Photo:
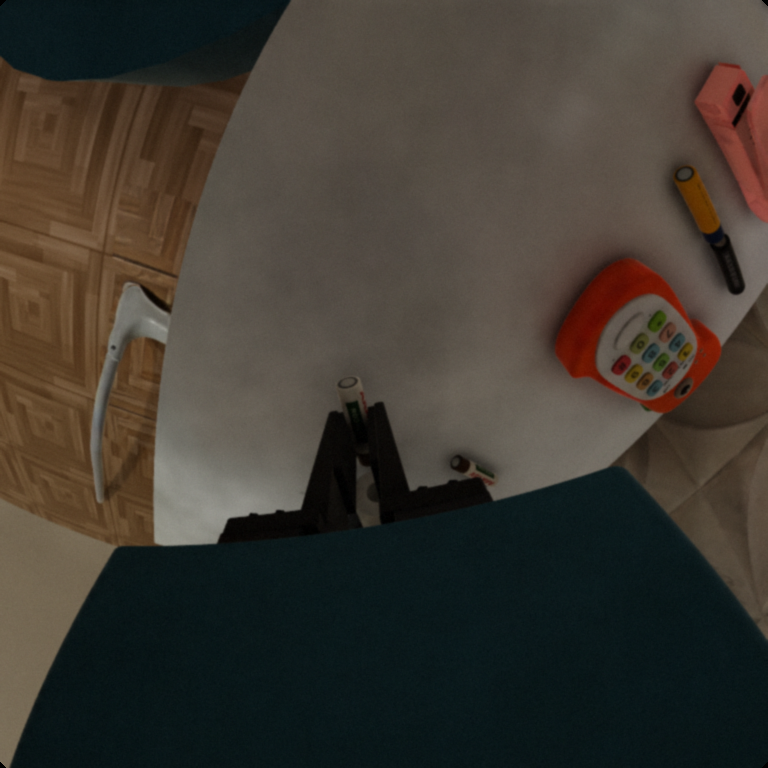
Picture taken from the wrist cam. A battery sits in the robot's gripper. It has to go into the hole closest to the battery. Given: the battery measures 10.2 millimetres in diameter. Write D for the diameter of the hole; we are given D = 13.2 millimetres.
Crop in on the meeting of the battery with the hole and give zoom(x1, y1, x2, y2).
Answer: zoom(280, 370, 430, 520)
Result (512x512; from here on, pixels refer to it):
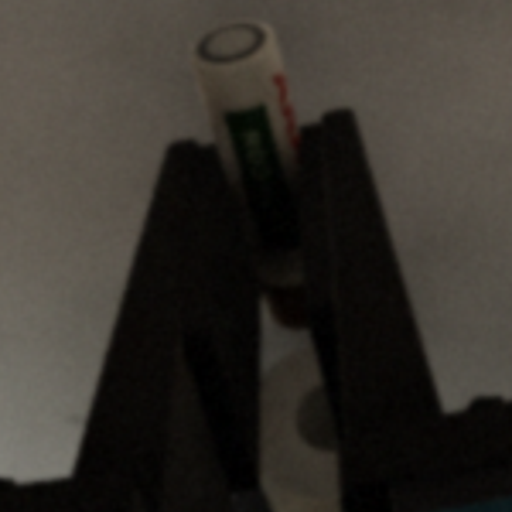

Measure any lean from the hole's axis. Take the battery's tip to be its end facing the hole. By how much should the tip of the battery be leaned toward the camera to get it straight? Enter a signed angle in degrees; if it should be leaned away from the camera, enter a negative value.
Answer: -7°

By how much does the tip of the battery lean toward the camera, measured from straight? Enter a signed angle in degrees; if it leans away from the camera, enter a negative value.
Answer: 7°

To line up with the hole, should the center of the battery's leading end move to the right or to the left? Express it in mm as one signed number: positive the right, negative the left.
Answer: -0.1

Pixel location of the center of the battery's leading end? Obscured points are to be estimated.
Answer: (306,311)

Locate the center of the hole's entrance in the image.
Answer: (338,415)

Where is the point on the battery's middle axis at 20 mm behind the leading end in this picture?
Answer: (275,201)

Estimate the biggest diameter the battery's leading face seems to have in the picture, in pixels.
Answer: 69

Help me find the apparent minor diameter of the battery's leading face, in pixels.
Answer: 48

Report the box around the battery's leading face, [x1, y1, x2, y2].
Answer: [272, 287, 341, 337]

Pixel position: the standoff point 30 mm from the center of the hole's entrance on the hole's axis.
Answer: (300,296)

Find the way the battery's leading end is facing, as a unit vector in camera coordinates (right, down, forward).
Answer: [0.17, 0.82, 0.54]

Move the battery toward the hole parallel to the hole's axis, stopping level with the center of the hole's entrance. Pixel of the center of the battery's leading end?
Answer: (338,414)

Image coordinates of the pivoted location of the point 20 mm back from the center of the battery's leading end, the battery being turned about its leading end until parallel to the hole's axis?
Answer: (277,216)

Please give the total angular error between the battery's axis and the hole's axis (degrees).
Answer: 7
